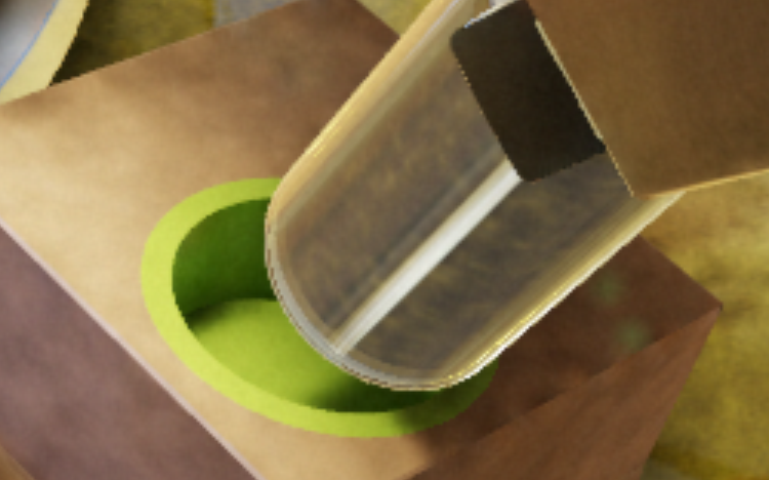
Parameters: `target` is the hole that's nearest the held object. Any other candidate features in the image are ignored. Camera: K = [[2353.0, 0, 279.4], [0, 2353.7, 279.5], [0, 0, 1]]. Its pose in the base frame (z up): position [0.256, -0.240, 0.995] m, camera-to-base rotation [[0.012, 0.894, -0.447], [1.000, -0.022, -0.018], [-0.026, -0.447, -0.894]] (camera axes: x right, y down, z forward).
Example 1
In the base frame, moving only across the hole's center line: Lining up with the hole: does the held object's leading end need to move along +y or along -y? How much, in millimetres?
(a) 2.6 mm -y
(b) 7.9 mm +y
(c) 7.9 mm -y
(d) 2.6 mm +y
c
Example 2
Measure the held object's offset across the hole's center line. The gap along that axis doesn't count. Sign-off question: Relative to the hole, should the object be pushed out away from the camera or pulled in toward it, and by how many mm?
In toward the camera, 3.2 mm
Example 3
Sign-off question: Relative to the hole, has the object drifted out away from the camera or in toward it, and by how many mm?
Out away from the camera, 3.2 mm
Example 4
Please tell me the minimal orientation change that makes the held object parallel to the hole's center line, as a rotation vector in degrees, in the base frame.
[7, -18, 8]
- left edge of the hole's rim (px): [177, 248]
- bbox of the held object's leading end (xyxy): [261, 154, 501, 393]
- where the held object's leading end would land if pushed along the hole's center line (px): [371, 304]
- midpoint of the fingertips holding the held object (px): [611, 24]
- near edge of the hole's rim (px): [285, 400]
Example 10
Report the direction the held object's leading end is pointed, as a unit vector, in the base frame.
[0.01, -0.41, -0.91]
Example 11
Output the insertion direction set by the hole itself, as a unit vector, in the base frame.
[0.35, -0.27, -0.90]
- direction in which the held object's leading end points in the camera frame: [-0.39, 0.43, 0.82]
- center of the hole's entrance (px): [322, 300]
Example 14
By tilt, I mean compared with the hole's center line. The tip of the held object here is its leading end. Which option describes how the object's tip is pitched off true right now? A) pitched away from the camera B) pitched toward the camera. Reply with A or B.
A
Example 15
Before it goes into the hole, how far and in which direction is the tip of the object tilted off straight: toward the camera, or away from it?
16° away from the camera
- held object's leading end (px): [384, 271]
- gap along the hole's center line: 7.4 mm
